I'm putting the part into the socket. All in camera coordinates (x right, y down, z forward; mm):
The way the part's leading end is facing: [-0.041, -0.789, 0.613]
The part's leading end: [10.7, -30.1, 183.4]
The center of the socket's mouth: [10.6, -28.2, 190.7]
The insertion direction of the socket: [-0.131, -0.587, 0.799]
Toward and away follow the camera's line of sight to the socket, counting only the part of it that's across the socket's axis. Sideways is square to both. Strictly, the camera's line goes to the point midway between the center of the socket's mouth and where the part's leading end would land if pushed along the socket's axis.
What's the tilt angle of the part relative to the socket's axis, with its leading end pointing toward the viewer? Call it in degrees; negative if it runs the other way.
+13

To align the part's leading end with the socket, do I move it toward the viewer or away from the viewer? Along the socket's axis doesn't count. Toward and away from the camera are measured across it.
Away

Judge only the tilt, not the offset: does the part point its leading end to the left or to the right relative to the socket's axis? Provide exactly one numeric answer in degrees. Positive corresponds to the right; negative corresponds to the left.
+10
